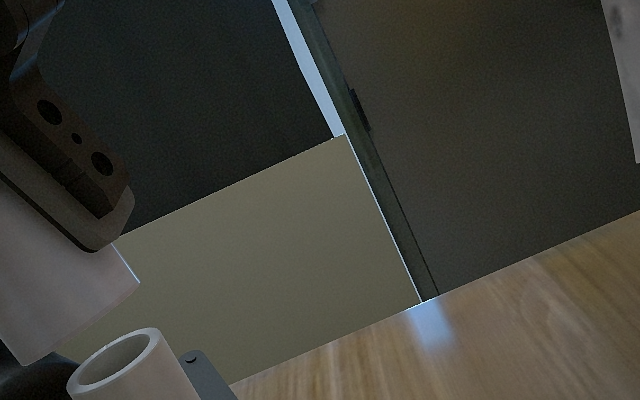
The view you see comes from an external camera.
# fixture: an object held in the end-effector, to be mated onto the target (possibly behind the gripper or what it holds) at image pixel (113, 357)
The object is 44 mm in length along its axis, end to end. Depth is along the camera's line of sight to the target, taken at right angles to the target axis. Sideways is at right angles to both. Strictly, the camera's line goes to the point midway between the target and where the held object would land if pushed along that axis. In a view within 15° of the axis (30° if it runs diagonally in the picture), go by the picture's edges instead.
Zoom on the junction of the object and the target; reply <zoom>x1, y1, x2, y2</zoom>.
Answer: <zoom>0, 140, 260, 400</zoom>
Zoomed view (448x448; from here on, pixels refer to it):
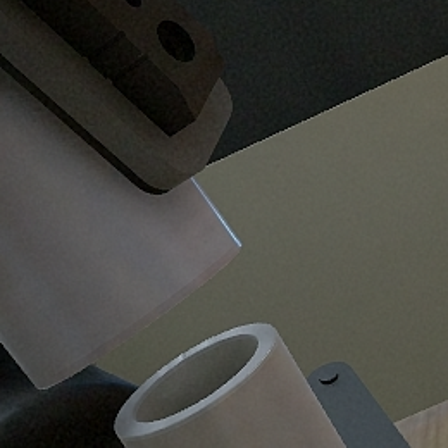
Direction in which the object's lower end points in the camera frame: [0.55, 0.83, 0.14]
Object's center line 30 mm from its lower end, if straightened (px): (35, 138)
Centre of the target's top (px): (196, 375)
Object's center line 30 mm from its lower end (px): (19, 147)
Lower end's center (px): (145, 314)
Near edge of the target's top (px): (212, 400)
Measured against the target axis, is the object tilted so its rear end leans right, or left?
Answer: Left
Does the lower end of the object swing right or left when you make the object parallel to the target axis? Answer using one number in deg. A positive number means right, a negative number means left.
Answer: -5
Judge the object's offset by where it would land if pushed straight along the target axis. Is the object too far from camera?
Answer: No
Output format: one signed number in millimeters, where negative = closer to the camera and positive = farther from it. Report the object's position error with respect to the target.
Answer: -2.4
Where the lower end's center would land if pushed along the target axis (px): (189, 385)
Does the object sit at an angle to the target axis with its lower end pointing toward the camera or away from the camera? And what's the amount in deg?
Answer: Toward, 10 degrees
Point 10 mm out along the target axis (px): (162, 321)
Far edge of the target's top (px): (182, 353)
